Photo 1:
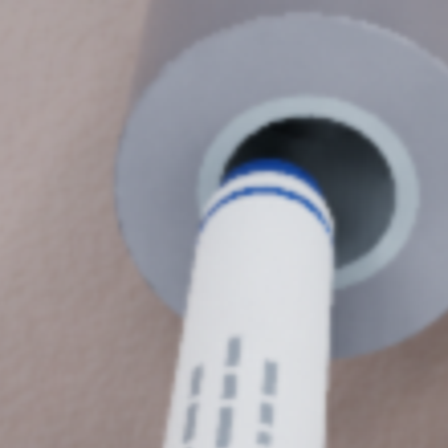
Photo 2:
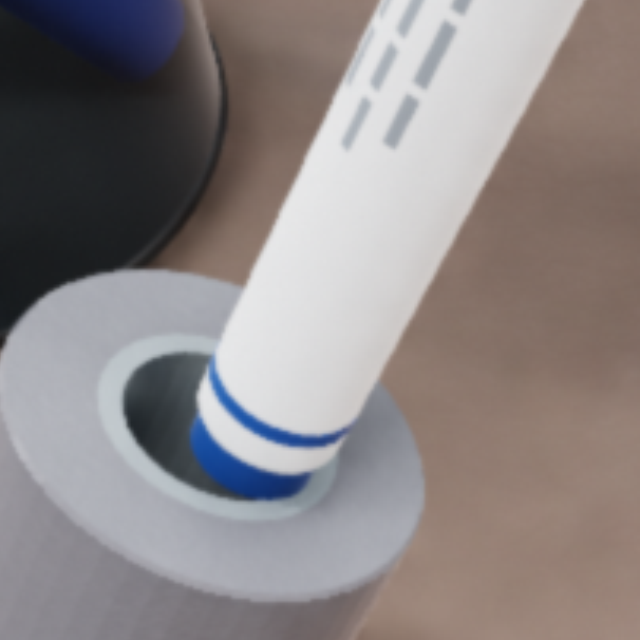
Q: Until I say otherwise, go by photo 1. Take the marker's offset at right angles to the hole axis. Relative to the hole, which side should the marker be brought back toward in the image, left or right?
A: Right

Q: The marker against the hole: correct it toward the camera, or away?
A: toward the camera

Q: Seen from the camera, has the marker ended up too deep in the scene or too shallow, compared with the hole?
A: Too deep

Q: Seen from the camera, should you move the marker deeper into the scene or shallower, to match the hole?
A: Shallower
